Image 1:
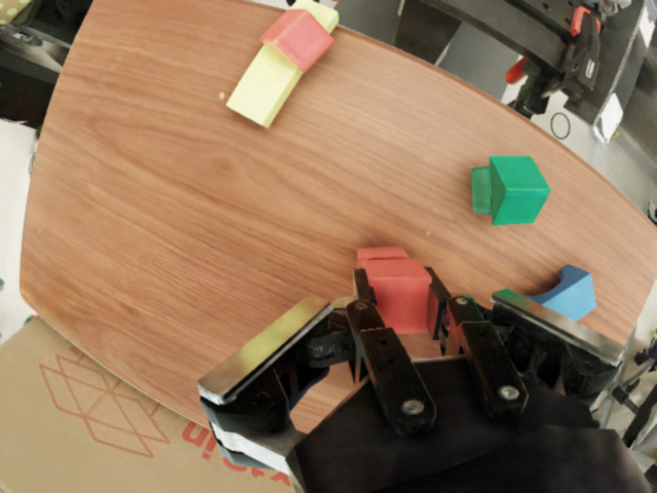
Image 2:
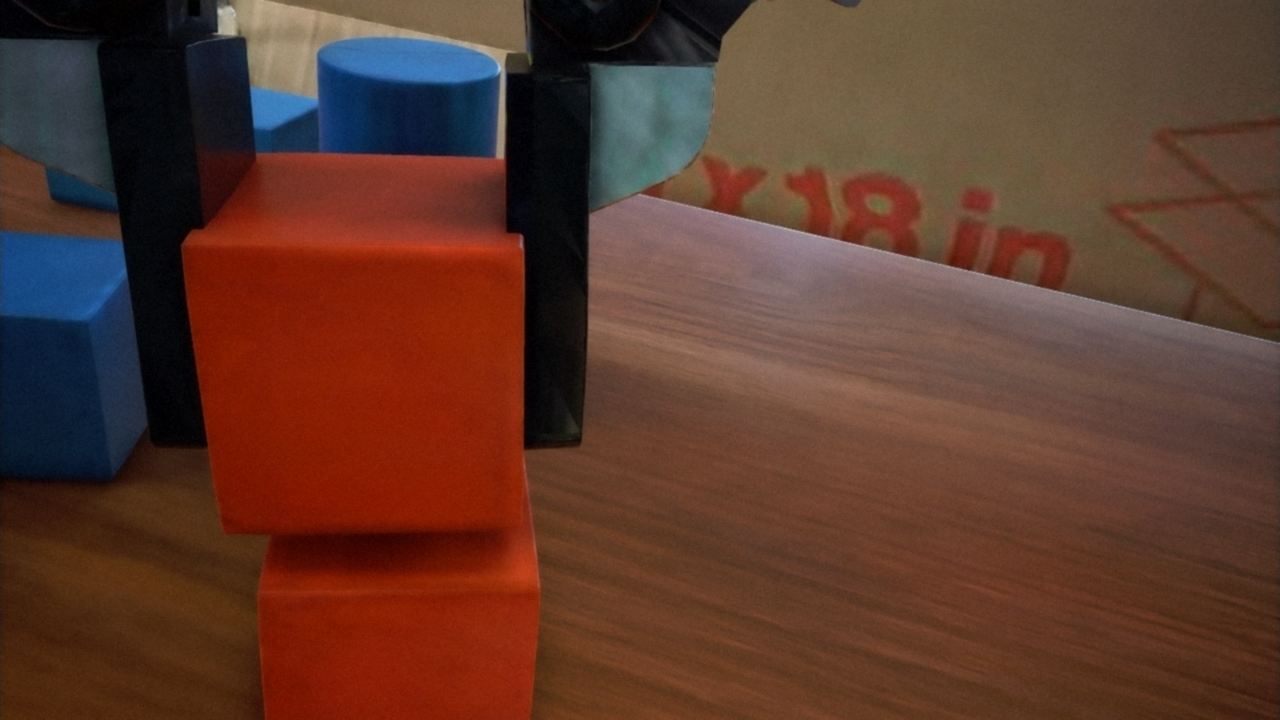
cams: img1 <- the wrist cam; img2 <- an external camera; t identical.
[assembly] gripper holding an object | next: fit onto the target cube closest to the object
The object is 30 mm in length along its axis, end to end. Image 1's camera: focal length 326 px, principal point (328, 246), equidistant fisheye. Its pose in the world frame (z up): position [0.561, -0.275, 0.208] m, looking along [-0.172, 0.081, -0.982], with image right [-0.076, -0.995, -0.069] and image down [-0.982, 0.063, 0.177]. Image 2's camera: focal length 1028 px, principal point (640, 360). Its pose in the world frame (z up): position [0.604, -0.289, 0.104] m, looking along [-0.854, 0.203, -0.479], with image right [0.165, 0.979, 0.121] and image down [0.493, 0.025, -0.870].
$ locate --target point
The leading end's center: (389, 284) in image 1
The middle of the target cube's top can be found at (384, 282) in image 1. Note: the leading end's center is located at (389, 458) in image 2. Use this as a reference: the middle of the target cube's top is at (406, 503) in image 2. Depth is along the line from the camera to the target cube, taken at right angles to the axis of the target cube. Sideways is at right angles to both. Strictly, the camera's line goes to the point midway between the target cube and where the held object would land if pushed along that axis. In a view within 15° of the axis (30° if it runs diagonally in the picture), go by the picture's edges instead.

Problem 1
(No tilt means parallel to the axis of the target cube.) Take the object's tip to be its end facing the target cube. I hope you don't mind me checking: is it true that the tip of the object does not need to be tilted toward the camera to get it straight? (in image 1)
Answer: Yes
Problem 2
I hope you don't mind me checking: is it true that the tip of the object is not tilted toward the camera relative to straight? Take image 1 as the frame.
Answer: No
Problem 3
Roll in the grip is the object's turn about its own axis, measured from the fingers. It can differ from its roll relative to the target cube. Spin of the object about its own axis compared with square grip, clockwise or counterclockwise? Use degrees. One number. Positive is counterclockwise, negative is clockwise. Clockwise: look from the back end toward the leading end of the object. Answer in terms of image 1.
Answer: 0
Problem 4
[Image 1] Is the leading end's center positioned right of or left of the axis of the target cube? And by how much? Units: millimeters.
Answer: right, 2 mm
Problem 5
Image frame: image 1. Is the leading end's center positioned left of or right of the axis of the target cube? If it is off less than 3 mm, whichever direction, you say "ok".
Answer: ok
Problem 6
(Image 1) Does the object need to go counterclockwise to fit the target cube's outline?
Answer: Yes
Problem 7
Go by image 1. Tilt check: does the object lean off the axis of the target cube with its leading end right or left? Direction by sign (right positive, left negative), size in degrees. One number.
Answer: -2
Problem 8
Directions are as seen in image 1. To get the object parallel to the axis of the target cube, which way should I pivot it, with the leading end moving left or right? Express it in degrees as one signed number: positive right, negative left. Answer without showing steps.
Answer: 2
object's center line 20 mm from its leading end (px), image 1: (396, 298)
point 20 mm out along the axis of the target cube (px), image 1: (388, 293)
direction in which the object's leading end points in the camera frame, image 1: [0.01, -0.22, 0.98]
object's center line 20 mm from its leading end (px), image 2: (379, 291)
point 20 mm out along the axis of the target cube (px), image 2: (409, 351)
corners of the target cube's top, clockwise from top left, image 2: (291, 431), (523, 433), (543, 589), (253, 595)
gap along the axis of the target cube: 7 mm
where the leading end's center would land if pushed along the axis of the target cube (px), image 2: (389, 507)
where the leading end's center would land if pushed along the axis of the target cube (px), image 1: (387, 281)
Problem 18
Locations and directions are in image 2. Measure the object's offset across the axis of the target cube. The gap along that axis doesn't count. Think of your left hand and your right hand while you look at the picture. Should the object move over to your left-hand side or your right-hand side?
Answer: It should move over to the right-hand side.
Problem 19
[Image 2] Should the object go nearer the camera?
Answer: No
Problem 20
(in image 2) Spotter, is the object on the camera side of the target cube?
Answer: Yes
